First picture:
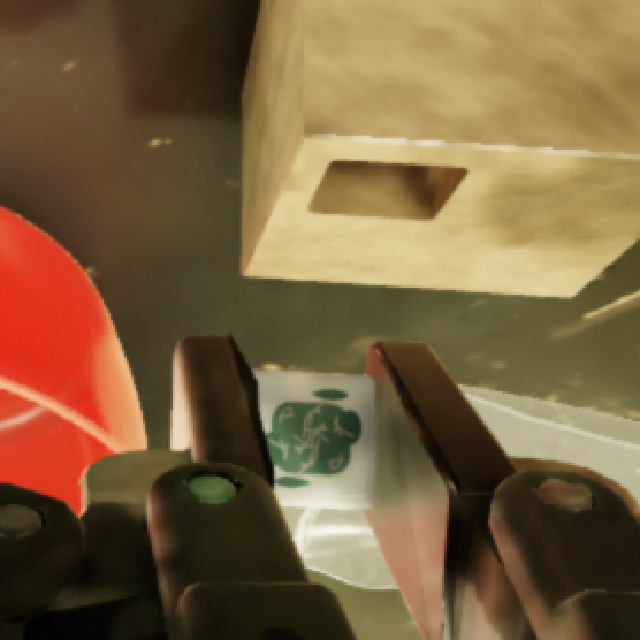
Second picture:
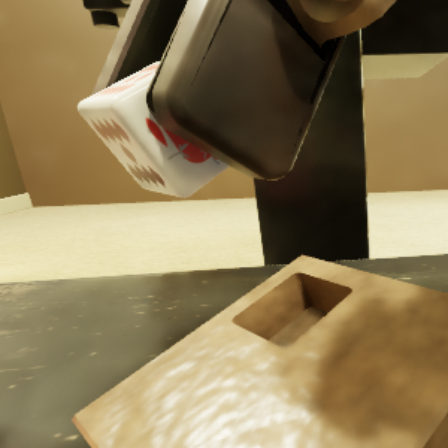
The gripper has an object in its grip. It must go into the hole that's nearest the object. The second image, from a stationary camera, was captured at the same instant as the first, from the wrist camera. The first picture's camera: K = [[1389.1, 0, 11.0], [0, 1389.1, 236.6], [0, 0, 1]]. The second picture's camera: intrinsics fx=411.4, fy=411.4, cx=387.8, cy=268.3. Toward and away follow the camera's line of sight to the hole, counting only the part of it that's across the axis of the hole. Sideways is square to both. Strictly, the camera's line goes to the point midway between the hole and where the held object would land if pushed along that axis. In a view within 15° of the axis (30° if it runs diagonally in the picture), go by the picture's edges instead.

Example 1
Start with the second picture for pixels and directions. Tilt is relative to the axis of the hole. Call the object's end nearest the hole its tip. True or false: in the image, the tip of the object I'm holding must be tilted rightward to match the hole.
False
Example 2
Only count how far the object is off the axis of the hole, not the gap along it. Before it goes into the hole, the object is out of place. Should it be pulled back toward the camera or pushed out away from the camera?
Pulled back
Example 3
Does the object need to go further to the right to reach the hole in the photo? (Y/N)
Y
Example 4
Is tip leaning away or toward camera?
away
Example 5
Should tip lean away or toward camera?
toward
